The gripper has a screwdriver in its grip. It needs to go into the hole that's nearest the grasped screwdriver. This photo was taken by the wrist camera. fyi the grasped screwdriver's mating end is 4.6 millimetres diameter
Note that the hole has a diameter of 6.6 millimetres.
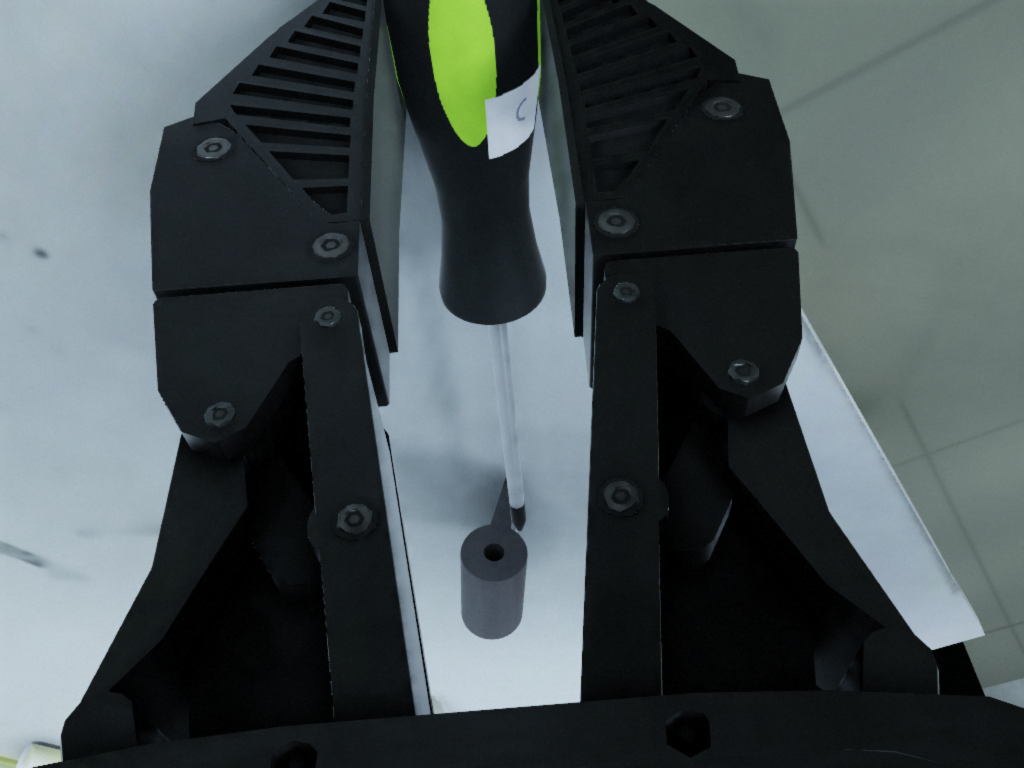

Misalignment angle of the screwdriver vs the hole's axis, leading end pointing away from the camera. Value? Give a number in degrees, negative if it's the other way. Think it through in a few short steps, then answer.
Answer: Leading end at (519, 529)
50 mm back along its center line: (509, 428)
If it were straight, that would be at (527, 425)
The difference has a component of 3.9 px nearer to the camera
At about 2.91 px/mm, that's 3.9 / 2.91 = 1.3 mm
Its rear end leans asin(1.3 / 50) = 1° that way, so its leading end points further from the camera
Answer: 1

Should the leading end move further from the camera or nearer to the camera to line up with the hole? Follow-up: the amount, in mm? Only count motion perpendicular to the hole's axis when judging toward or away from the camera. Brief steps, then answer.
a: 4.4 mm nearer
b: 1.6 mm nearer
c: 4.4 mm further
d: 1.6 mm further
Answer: Leading end at (519, 529), hole at (494, 552)
Gap along the axis ≈ 16.5 mm
Pushed straight in, it lands at (517, 557)
Its miss has a component of 4.3 px nearer to the camera
Scale that way ≈ 2.7 px/mm
Offset = 4.3 / 2.7 = 1.6 mm
Answer: d

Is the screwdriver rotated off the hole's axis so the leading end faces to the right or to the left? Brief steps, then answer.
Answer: Leading end at (519, 529)
50 mm back along its center line: (509, 428)
If it were straight, that would be at (527, 425)
The difference has a component of 18.3 px to the left
At about 3.77 px/mm, that's 18.3 / 3.77 = 4.9 mm
Its rear end leans asin(4.9 / 50) = 6° that way, so its leading end points to the right
Answer: Right

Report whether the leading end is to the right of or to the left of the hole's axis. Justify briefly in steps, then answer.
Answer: Leading end at (519, 529), hole at (494, 552)
Gap along the axis ≈ 16.5 mm
Pushed straight in, it lands at (517, 557)
Its miss has a component of 23.9 px to the right
Scale that way ≈ 3.12 px/mm
Offset = 23.9 / 3.12 = 7.7 mm
Answer: Right
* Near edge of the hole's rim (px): (493, 561)
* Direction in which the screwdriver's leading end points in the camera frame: [0.06, 0.65, 0.75]
